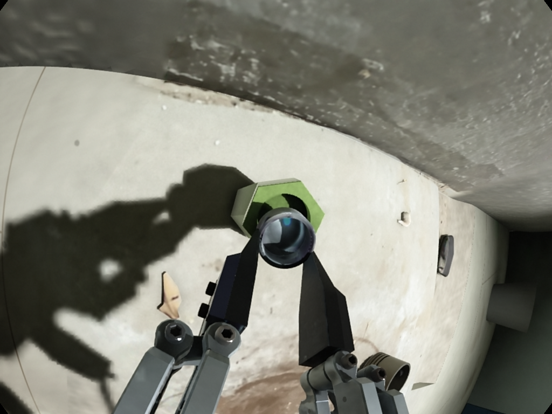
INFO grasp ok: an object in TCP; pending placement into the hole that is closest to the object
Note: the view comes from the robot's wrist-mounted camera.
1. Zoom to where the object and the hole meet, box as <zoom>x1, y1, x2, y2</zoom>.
<zoom>190, 170, 320, 300</zoom>
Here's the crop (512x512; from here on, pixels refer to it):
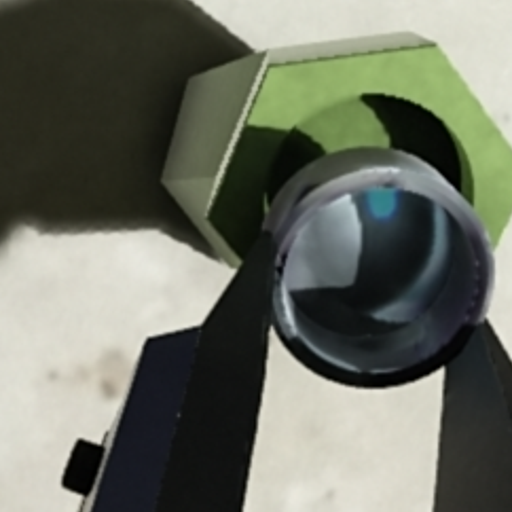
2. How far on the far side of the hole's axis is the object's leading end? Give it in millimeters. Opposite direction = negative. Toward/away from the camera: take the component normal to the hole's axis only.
5.4
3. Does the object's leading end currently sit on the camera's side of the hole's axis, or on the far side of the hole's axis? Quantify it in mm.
5.4 mm to the far side
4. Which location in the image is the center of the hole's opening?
[370, 198]
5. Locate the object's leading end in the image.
[364, 247]
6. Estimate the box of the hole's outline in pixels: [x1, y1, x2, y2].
[264, 93, 473, 297]
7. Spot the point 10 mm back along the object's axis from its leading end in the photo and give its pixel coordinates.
[373, 269]
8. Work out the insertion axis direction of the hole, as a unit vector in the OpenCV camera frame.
[-0.07, -0.19, 0.98]
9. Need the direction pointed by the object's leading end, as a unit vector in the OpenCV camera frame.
[-0.10, -0.18, 0.98]
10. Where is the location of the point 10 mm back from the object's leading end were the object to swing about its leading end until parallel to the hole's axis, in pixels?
[371, 270]
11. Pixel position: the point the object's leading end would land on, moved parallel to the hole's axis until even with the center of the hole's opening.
[361, 239]
